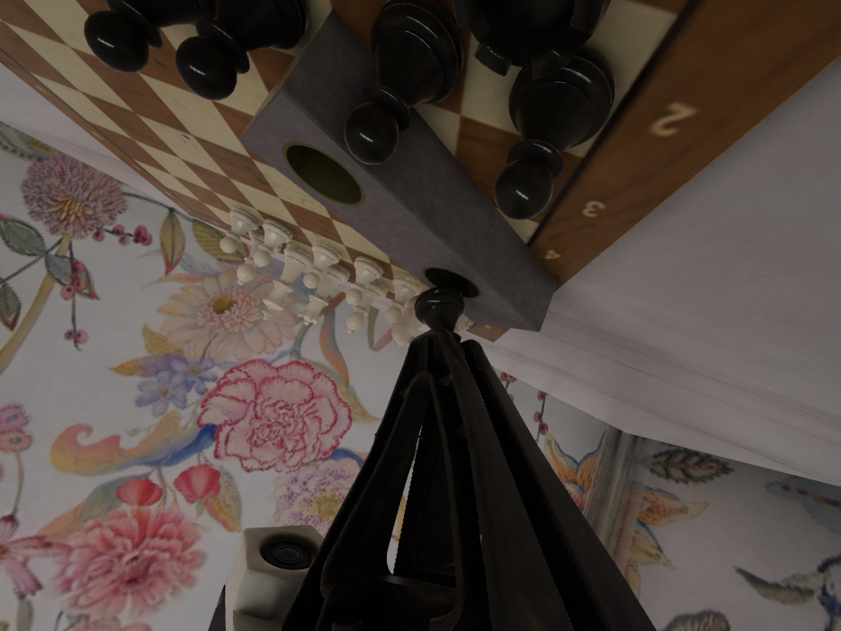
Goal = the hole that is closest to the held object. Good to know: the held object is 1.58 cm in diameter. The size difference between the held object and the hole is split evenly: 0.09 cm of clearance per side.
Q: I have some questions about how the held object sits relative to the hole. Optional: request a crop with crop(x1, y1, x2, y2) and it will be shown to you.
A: crop(380, 220, 500, 340)
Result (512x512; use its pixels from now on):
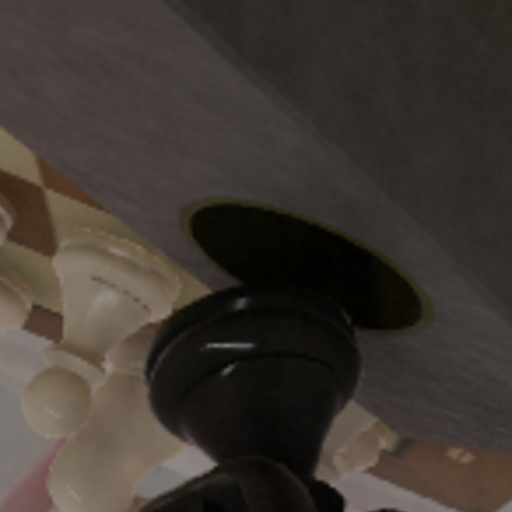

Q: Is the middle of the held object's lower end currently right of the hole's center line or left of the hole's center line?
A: Left

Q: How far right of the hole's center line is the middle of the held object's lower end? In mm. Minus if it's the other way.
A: -1.6

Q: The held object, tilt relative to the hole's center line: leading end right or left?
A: Left

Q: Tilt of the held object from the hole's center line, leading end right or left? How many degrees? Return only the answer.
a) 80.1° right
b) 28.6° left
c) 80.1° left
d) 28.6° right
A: b

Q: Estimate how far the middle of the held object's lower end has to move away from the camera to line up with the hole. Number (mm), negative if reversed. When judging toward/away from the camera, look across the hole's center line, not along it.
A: -6.7

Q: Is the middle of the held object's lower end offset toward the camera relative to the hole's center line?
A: No

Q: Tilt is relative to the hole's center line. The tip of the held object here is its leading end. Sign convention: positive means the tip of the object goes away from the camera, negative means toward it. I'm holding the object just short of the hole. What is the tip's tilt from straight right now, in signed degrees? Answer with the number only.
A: 25.3

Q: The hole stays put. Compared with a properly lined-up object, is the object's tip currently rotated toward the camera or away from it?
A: The tip is rotated 25.3° away from the camera.

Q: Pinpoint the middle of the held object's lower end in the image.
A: [247, 347]

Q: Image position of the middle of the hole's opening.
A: [304, 270]

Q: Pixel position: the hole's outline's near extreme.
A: [323, 228]

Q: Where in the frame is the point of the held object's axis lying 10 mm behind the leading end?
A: [271, 459]

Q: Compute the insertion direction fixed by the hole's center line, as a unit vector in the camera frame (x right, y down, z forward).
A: [0.40, -0.89, 0.22]

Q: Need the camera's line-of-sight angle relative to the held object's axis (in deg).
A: 54.2°

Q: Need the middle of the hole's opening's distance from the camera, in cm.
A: 10.5 cm

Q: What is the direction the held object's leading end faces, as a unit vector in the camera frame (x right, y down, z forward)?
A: [-0.14, -0.82, 0.56]

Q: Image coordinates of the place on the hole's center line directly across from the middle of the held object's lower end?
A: [277, 331]

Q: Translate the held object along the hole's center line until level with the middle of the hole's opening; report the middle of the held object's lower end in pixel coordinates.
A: [272, 289]
